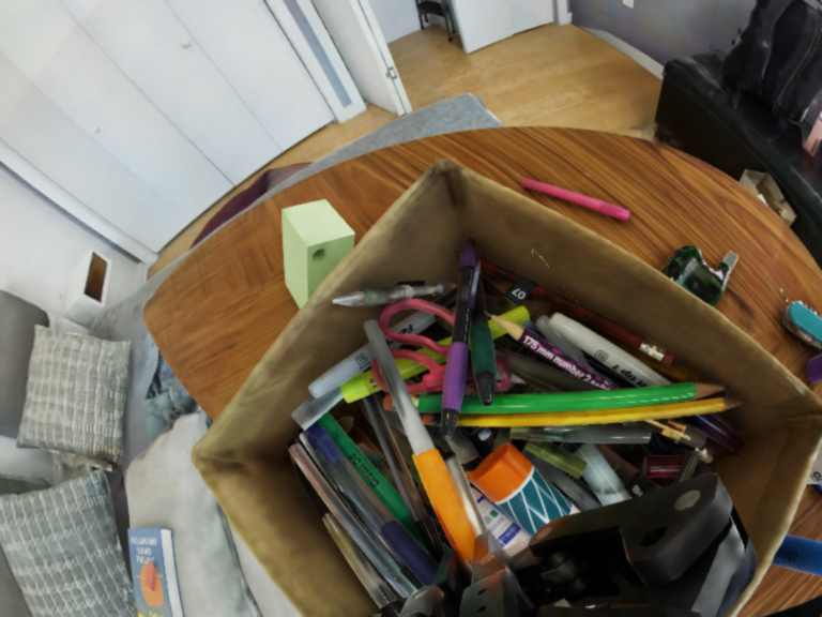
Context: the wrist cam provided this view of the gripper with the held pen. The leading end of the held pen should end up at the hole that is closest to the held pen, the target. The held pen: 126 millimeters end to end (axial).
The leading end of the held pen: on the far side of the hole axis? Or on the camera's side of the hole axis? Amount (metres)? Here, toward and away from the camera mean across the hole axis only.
camera's side, 0.0032 m
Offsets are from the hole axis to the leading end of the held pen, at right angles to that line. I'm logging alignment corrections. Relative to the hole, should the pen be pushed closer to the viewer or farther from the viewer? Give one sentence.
It should be pushed farther from the viewer.
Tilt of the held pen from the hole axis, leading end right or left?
right
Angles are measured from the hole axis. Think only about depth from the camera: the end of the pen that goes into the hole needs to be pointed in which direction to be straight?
Toward the camera
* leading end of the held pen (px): [370, 324]
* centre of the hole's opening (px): [319, 255]
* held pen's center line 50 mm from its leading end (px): [404, 405]
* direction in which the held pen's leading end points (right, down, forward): [-0.37, -0.74, 0.56]
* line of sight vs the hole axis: 46°
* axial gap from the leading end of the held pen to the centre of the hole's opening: 0.0657 m
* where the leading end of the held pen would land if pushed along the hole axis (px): [317, 252]
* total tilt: 13°
